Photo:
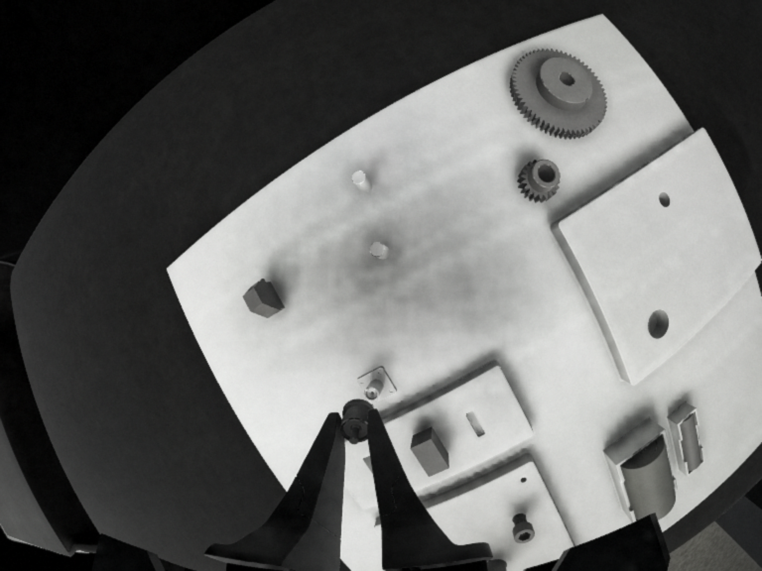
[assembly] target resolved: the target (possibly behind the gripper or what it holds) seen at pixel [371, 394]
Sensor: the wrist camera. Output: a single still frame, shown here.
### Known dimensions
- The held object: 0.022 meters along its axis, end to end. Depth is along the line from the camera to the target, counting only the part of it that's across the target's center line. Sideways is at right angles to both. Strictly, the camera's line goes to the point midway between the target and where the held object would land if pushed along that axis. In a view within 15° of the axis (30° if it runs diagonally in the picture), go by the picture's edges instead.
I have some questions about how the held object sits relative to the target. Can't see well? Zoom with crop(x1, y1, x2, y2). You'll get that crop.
crop(310, 370, 410, 470)
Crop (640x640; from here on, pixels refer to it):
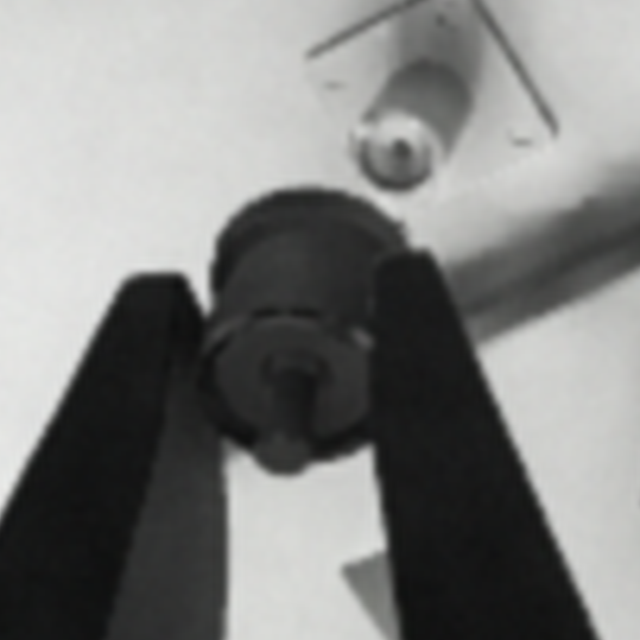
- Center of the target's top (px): [394, 157]
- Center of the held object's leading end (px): [316, 267]
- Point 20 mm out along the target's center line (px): [342, 243]
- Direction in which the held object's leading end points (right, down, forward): [0.04, -0.22, 0.97]
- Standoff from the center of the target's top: 26 mm
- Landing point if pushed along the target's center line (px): [385, 154]
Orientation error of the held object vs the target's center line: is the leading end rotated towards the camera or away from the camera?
Towards
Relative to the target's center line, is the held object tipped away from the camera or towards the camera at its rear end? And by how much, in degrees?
Away, 7°
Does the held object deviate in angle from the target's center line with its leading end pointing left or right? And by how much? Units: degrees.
Left, 12°
